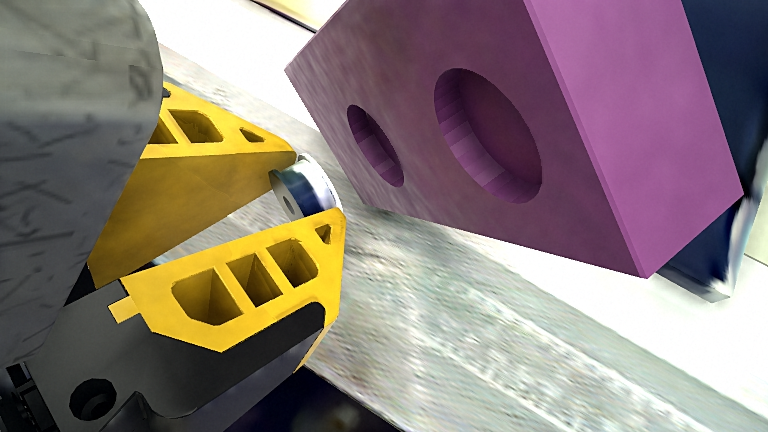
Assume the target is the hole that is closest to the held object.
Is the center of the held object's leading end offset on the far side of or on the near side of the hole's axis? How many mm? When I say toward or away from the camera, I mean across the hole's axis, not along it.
3.2 mm to the far side
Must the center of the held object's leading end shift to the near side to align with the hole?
Yes
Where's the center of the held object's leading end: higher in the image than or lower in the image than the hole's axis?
Lower
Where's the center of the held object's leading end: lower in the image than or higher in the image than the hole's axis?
Lower
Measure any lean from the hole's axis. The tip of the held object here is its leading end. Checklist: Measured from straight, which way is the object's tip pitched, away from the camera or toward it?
The tip is pitched 5° away from the camera.
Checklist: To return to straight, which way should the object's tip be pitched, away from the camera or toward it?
The tip should be pitched 5° toward the camera.
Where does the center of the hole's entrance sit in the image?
(374, 147)
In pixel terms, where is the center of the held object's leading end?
(321, 187)
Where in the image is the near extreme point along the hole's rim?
(387, 138)
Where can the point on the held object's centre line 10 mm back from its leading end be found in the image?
(291, 204)
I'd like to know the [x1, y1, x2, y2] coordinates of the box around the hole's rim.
[347, 104, 403, 187]
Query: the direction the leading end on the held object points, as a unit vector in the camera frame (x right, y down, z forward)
[0.80, -0.50, 0.34]
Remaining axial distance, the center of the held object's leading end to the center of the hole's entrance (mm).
19.0 mm
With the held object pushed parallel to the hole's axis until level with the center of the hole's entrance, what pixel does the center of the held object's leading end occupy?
(374, 153)
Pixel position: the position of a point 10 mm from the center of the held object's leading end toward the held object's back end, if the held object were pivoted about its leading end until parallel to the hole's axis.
(292, 206)
